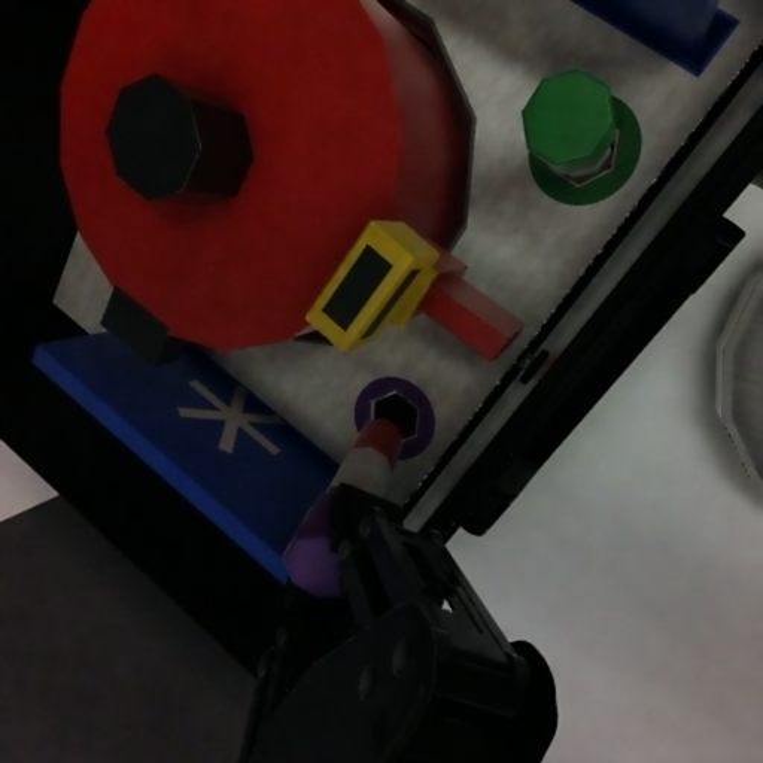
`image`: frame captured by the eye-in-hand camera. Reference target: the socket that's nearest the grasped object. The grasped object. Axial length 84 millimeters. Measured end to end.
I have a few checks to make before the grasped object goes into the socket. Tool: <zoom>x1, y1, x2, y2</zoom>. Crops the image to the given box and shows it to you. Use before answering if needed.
<zoom>300, 340, 460, 500</zoom>
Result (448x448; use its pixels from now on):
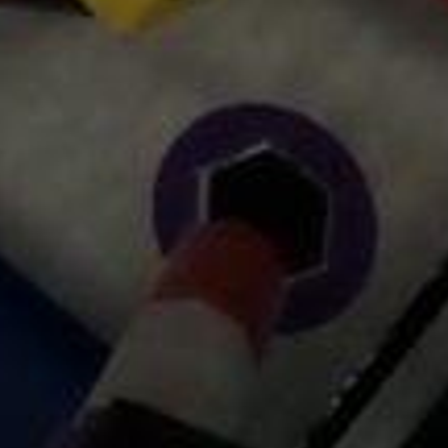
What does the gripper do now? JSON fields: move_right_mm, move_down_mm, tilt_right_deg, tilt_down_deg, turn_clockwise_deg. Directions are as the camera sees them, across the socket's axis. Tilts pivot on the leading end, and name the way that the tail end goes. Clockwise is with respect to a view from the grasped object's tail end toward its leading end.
{"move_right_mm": 2.1, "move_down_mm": -3.1, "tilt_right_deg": -10, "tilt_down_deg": -7, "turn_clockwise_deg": 0}
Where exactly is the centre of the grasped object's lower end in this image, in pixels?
(241, 245)
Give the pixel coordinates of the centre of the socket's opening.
(262, 221)
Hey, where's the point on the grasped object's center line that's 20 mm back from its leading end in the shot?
(209, 312)
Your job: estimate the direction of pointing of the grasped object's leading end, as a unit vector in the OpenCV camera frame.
[0.21, -0.35, 0.91]
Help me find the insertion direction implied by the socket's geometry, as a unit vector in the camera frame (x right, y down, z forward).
[0.37, -0.22, 0.90]
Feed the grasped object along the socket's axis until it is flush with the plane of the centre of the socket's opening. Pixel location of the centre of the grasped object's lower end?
(247, 240)
